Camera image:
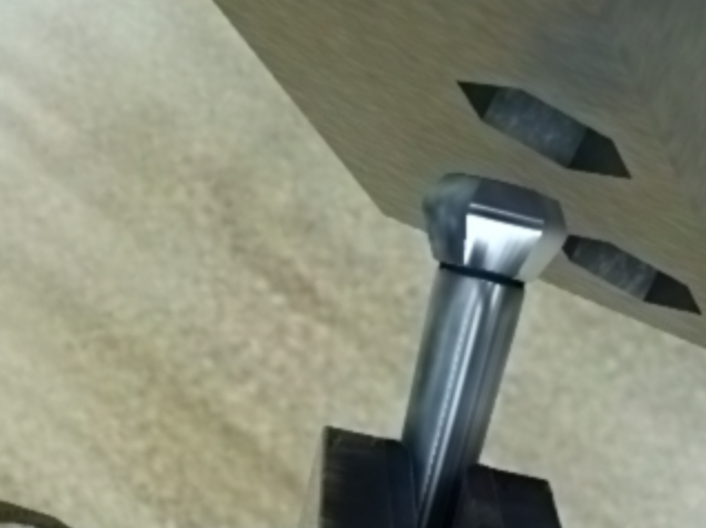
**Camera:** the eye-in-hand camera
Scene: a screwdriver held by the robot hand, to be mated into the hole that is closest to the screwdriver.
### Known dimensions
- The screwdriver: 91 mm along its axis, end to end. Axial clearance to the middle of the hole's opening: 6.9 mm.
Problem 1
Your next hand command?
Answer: Tilt the screwdriver's tail end 14° left and 10° toward the camera, pivoting on its leading end. Shift the screwdriver 4.8 mm away from the camera. Then slide it straight in.
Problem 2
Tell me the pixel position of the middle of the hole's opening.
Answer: (544, 130)
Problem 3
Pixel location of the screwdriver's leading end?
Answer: (503, 183)
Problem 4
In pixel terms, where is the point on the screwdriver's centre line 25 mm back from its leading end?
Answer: (431, 484)
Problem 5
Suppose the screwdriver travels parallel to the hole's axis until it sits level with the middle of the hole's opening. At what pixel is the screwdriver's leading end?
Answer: (542, 110)
